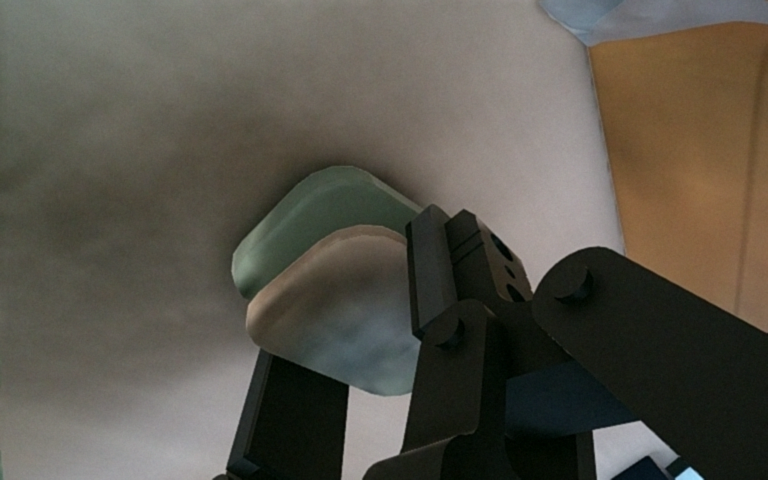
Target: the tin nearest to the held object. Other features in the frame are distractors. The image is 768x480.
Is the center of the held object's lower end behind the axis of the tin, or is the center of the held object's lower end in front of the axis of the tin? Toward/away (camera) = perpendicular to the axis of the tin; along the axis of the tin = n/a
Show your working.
Leading end at (379, 315), tin at (360, 271)
Gap along the axis ≈ 13.0 mm
Pushed straight on, it lands at (360, 273)
Its miss has a component of 1.8 px away from the viewer
Scale that way ≈ 2.68 px/mm
Offset = 1.8 / 2.68 = 0.7 mm
=> Behind
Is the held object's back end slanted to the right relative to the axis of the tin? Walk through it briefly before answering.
Leading end at (379, 315)
10 mm back along its center line: (388, 352)
If it were straight, that would be at (396, 351)
The difference has a component of 7.4 px to the left
At about 4.82 px/mm, that's 7.4 / 4.82 = 1.5 mm
Its back end leans asin(1.5 / 10) = 9° that way, so its leading end points to the right
=> No
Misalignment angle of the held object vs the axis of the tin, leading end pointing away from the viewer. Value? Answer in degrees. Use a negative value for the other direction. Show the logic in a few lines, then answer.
If it were straight, the held object would be seen about 56° from end-on
It's seen about 51° from end-on
Its back end leans 56 - 51 = 5° toward the viewer, so its leading end points away from the viewer
=> 5
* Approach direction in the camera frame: [-0.35, -0.67, 0.65]
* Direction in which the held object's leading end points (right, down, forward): [-0.19, -0.67, 0.72]
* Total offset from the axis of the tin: 0.7 mm
